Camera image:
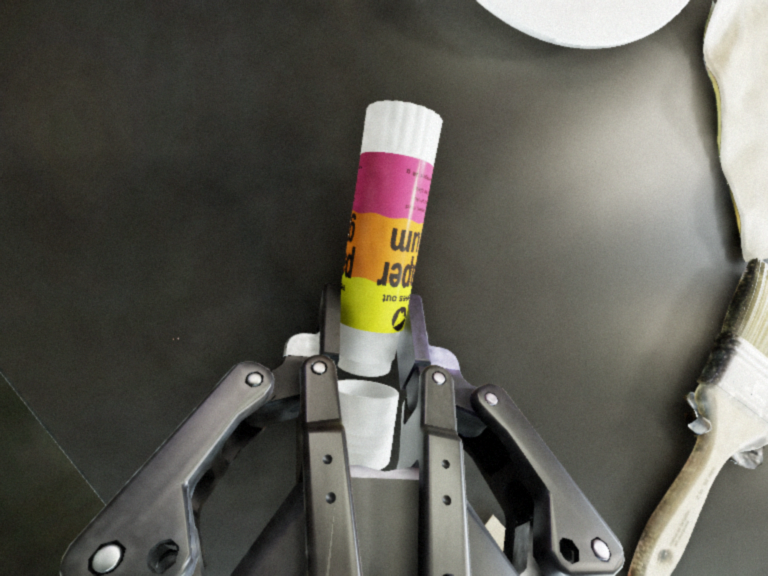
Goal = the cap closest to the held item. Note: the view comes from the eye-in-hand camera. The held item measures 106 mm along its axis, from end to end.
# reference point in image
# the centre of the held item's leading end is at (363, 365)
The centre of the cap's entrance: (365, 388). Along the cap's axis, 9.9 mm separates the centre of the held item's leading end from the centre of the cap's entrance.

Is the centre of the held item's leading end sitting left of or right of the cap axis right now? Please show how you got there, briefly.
Leading end at (363, 365), cap at (365, 388)
Gap along the axis ≈ 9.9 mm
Pushed straight in, it lands at (359, 387)
Its miss has a component of 5.6 px left
Scale that way ≈ 2.24 px/mm
Offset = 5.6 / 2.24 = 2.5 mm
Answer: Left
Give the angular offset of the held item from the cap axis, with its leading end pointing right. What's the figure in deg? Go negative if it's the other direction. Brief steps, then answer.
Leading end at (363, 365)
50 mm back along its center line: (381, 255)
If it were straight, that would be at (378, 255)
The difference has a component of 2.7 px right
At about 2.28 px/mm, that's 2.7 / 2.28 = 1.2 mm
Its rear end leans asin(1.2 / 50) = 1° that way, so its leading end points left
Answer: -1
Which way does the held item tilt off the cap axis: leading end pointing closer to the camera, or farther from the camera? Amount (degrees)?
Farther, 11°
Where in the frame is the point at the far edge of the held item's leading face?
(364, 356)
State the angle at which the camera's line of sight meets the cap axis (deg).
76°
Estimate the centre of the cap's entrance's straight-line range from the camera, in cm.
16.3 cm
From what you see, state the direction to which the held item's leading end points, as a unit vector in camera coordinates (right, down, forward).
[-0.17, 0.97, 0.16]
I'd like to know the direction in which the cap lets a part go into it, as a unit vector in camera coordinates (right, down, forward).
[-0.14, 0.99, -0.04]
